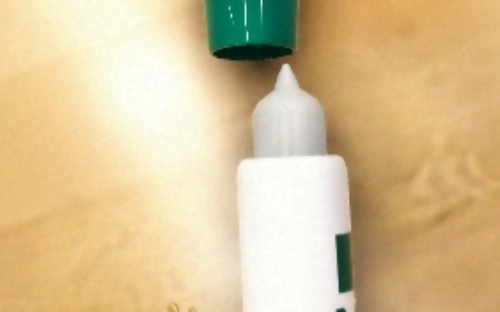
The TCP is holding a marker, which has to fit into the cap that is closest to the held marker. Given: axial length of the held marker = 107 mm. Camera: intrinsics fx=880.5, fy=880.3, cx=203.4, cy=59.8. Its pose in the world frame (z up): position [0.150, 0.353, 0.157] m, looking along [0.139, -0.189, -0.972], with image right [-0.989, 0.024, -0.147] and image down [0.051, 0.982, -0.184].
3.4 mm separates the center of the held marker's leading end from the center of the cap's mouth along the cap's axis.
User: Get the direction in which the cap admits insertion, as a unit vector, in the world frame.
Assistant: [0.00, -1.00, 0.00]
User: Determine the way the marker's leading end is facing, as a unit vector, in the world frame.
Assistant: [0.01, -1.00, 0.07]
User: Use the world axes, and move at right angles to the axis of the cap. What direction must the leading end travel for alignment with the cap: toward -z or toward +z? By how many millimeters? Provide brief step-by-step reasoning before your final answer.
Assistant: Move to the right ≈ -5.4 mm, along [-1.00, 0.00, -0.07]
Move further from the camera ≈ 5.9 mm, along [0.07, 0.00, -1.00]
z: -5.4 × -0.07 + 5.9 × -1.0 = -5.5 mm
Answer: -z, 5.5 mm
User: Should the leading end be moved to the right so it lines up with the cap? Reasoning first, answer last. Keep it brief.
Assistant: Leading end at (285, 64), cap at (252, 52)
Gap along the axis ≈ 3.4 mm
Pushed straight in, it lands at (284, 44)
Its miss has a component of 32.2 px to the right
Scale that way ≈ 6.0 px/mm
Offset = 32.2 / 6.0 = 5.4 mm
Answer: No
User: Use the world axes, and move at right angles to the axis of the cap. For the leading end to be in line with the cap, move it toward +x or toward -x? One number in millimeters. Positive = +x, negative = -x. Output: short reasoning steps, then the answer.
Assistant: Move to the right ≈ -5.4 mm, along [-1.00, 0.00, -0.07]
Move further from the camera ≈ 5.9 mm, along [0.07, 0.00, -1.00]
x: -5.4 × -1.0 + 5.9 × 0.07 = 5.8 mm
Answer: 5.8
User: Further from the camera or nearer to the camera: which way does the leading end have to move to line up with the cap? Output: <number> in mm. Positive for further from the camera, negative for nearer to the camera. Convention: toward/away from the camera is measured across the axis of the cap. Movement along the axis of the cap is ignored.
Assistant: 5.9
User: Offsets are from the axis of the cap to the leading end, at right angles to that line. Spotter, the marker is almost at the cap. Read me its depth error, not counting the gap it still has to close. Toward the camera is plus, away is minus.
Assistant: +5.9 mm
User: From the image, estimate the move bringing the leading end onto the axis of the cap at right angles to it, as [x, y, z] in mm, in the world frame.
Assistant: [5.8, 0.0, -5.6]
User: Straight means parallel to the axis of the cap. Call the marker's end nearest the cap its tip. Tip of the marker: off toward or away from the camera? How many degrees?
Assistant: Toward, 4°
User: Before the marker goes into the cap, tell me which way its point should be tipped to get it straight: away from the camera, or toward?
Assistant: Away
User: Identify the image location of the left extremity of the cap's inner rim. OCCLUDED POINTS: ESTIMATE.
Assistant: (212, 54)
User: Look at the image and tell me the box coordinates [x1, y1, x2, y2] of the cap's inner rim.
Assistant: [213, 44, 293, 60]
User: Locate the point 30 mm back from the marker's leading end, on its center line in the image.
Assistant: (296, 252)
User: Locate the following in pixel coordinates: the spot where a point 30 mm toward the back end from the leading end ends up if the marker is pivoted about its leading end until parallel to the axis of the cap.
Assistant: (293, 253)
